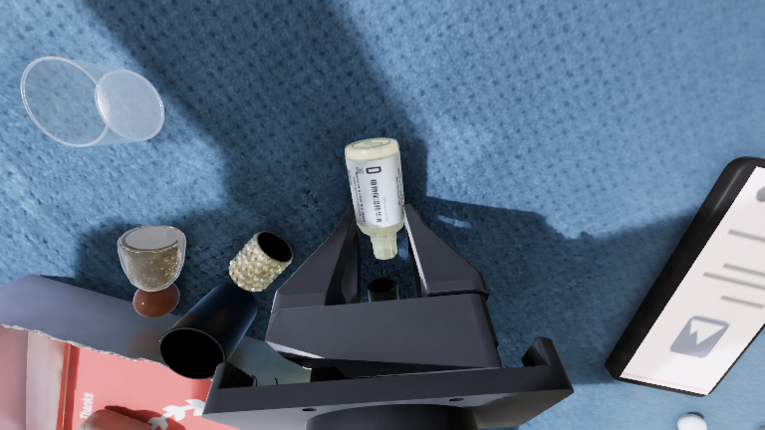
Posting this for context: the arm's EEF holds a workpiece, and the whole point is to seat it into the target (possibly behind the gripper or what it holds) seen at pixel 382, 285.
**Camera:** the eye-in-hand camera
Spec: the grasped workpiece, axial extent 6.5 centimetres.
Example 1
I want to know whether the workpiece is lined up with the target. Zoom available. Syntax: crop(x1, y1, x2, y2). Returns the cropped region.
crop(290, 150, 450, 310)
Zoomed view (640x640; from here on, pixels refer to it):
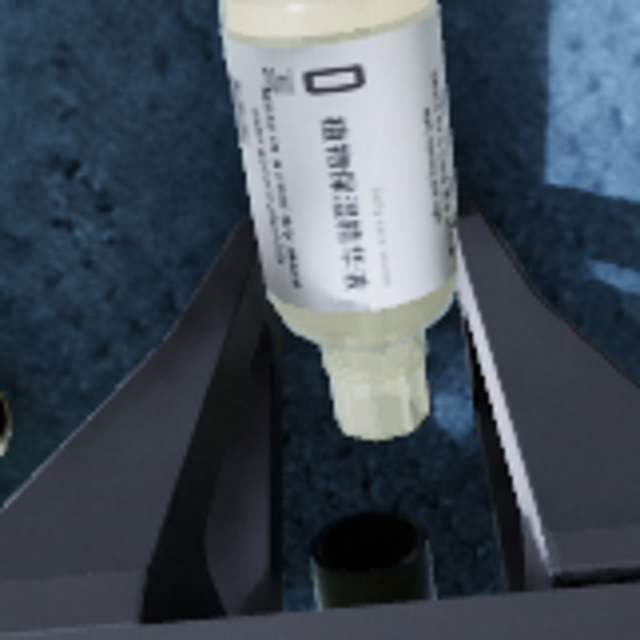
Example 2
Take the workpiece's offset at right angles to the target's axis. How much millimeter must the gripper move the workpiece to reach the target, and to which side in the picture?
5 mm to the left
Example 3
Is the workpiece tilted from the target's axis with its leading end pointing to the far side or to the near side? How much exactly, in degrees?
far side, 7 deg
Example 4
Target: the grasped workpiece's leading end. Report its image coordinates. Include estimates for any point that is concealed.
(382, 413)
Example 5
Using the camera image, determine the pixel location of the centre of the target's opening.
(368, 541)
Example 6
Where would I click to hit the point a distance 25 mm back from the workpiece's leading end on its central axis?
(361, 260)
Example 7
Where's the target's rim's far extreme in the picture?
(365, 515)
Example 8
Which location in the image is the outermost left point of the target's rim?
(317, 548)
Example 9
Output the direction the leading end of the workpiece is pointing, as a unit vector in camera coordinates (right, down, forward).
[0.12, 0.90, 0.42]
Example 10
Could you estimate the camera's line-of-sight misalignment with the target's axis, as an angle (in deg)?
59 deg
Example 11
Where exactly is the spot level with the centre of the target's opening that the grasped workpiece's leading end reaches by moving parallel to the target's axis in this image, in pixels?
(397, 531)
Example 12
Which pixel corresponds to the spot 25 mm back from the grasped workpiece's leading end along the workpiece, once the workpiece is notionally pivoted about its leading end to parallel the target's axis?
(361, 252)
